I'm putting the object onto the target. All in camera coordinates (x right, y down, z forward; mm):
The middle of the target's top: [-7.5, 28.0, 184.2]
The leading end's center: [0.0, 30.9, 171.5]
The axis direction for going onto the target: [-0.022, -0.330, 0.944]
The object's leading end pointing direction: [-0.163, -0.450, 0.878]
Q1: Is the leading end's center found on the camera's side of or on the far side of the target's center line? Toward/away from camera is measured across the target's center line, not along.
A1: Camera's side
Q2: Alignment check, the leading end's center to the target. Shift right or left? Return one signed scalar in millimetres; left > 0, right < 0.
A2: 7.1
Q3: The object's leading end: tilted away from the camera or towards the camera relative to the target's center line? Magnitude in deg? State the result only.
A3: Towards, 8°
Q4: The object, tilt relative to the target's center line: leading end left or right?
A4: Left
